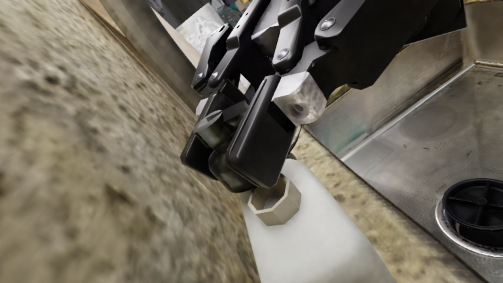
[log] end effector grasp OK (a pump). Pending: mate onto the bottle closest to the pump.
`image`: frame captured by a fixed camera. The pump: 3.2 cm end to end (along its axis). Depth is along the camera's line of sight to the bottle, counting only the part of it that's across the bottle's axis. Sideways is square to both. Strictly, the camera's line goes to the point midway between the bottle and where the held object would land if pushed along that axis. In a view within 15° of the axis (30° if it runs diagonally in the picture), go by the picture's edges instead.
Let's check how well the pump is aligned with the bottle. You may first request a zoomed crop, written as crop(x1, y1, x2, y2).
crop(180, 90, 350, 260)
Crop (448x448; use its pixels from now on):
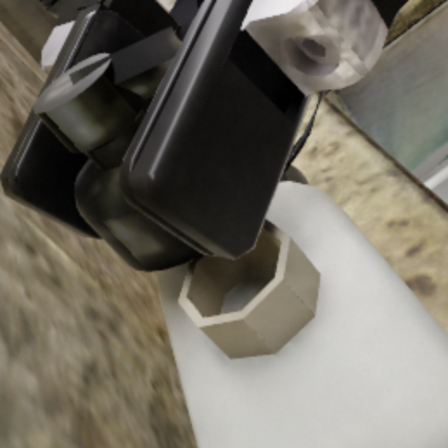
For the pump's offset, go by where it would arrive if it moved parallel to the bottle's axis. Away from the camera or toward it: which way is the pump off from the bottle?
away
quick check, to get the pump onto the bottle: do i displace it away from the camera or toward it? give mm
toward the camera, 15 mm
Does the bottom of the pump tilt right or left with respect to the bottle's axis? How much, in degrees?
1° left
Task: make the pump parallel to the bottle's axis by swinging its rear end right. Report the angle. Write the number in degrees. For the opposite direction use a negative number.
-1
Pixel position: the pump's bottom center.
x=187, y=218
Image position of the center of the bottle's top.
x=233, y=270
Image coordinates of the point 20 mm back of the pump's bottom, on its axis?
x=114, y=132
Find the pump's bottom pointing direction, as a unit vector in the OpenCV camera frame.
[0.56, 0.71, 0.43]
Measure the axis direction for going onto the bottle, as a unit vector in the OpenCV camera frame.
[0.57, 0.69, 0.44]
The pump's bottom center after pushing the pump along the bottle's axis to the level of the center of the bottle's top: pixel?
x=197, y=229
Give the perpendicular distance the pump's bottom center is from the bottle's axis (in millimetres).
15
